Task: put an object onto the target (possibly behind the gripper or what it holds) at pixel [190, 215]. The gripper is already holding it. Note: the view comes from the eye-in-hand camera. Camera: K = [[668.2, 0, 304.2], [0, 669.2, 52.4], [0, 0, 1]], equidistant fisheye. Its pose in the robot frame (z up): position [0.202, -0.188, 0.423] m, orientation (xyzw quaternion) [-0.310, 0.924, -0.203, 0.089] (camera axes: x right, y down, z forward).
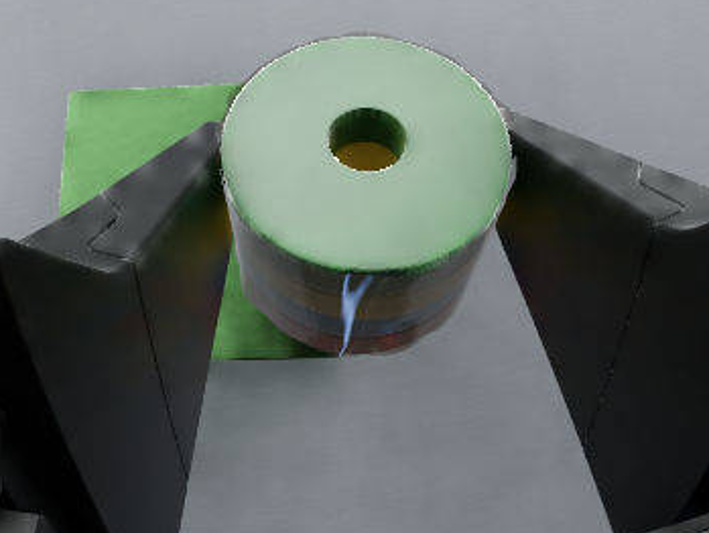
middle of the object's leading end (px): (355, 244)
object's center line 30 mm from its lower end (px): (365, 148)
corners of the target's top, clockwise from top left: (63, 91), (328, 75), (348, 353), (51, 355)
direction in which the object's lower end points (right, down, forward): [0.02, 0.70, 0.72]
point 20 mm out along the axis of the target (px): (168, 193)
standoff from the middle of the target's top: 13.9 mm
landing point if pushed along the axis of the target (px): (353, 255)
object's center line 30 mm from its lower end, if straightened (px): (363, 210)
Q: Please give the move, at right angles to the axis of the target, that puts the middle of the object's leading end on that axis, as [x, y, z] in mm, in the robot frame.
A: [31.8, 14.0, 0.0]
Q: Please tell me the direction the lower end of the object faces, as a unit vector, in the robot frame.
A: [-0.18, 0.27, -0.95]
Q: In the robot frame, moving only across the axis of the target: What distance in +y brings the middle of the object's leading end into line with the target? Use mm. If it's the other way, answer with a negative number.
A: 14.0
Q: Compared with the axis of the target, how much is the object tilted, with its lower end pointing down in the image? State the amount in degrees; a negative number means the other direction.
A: 19
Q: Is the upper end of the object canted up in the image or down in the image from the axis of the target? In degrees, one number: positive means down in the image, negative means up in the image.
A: -19
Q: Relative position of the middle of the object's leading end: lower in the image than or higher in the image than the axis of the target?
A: lower
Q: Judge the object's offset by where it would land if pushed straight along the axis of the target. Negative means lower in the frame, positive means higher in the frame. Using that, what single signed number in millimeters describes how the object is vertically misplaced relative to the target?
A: -8.3 mm
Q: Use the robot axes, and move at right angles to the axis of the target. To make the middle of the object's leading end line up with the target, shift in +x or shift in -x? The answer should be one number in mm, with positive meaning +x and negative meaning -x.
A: 31.8
